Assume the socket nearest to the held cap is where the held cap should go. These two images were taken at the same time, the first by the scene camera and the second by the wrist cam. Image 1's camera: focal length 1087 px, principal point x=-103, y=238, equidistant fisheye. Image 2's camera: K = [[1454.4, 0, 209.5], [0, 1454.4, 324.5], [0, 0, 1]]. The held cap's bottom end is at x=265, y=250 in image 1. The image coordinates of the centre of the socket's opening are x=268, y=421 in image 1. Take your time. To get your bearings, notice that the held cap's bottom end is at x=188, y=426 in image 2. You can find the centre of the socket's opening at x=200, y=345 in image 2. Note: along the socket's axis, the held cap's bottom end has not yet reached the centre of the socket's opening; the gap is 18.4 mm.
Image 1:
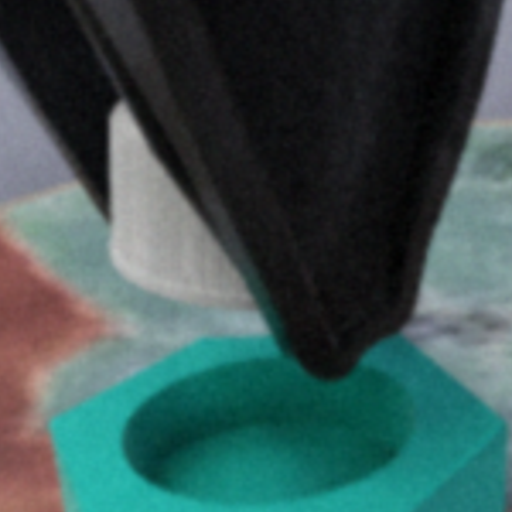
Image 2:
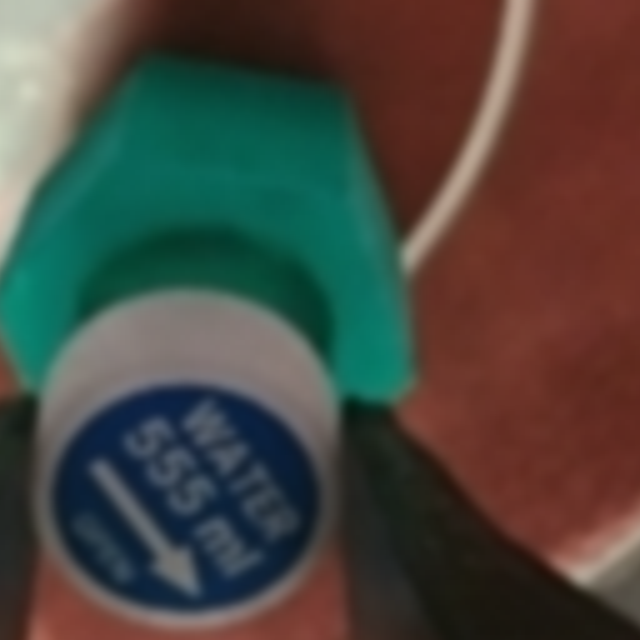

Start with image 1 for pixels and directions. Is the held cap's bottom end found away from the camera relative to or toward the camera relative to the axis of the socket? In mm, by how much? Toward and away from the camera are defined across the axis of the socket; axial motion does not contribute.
Away, 0.6 mm
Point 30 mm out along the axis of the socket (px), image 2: x=176, y=509
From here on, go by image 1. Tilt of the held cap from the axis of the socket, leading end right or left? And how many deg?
Left, 7°
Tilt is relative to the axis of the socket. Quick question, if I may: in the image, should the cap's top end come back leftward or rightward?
It should come back 7° leftward.
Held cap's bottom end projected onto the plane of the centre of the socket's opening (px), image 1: x=281, y=417
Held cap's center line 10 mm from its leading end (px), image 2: x=186, y=476
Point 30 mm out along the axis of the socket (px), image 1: x=235, y=137
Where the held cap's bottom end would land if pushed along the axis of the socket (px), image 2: x=201, y=333
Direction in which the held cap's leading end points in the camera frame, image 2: [0.00, -0.41, 0.91]
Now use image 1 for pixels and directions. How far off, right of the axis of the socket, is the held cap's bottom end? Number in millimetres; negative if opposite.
1.4
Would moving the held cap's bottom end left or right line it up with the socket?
Left
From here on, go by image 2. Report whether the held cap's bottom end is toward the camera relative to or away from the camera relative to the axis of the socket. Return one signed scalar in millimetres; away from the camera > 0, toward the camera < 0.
-1.5
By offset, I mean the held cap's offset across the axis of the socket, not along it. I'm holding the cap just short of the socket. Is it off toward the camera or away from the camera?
It's off toward the camera.
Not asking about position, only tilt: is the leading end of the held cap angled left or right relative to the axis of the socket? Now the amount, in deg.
Left, 3°
